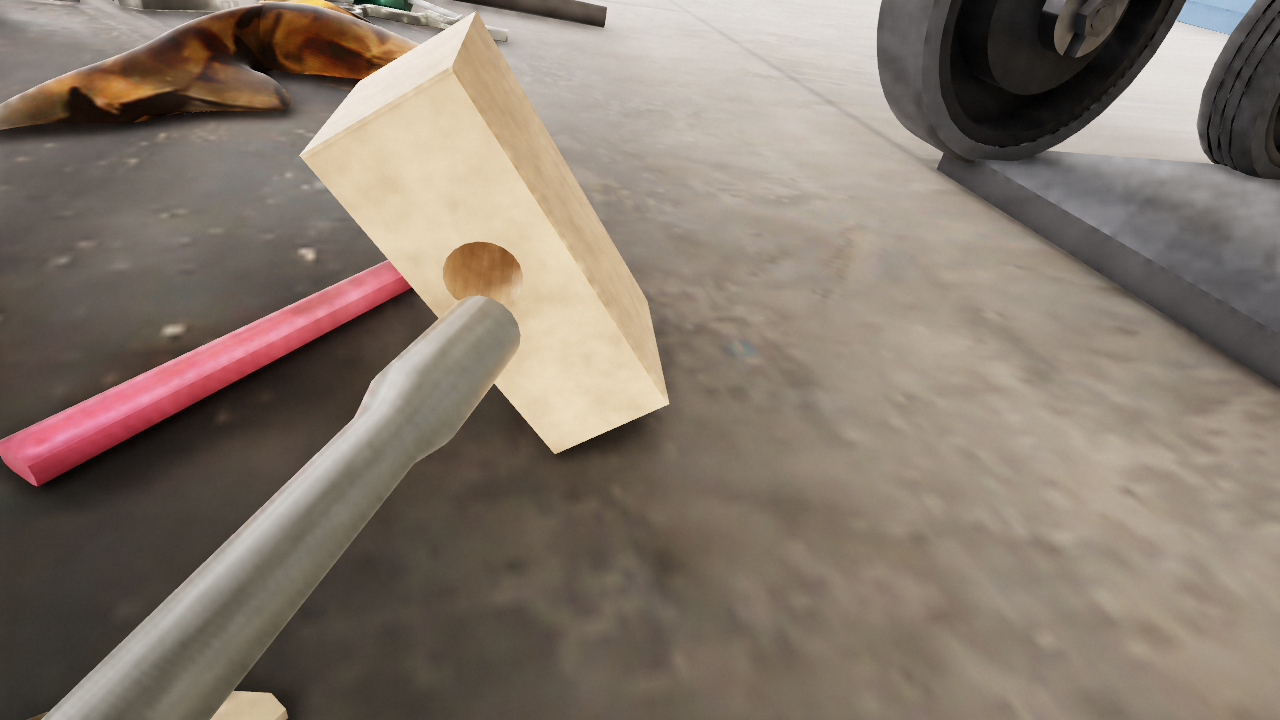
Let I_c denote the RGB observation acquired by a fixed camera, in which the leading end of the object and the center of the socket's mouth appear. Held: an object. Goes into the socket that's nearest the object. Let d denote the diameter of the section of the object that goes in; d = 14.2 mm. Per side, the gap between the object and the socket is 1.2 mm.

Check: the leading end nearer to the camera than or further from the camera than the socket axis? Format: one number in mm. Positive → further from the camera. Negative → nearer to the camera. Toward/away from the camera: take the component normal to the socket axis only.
-2.2
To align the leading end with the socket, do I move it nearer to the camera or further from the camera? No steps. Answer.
further
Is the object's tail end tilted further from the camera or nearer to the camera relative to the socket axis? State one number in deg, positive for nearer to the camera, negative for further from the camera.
6
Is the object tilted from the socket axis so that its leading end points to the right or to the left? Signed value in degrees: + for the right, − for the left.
18
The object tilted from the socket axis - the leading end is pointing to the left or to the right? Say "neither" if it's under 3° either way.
right
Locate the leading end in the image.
(483, 331)
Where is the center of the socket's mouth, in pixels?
(483, 276)
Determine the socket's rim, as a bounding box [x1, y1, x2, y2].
[442, 241, 522, 309]
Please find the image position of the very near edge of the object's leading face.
(489, 297)
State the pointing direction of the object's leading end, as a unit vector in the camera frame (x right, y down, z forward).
[0.17, -0.45, 0.88]
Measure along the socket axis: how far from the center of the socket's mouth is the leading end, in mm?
23.2 mm
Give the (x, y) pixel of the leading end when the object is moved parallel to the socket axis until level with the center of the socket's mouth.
(491, 269)
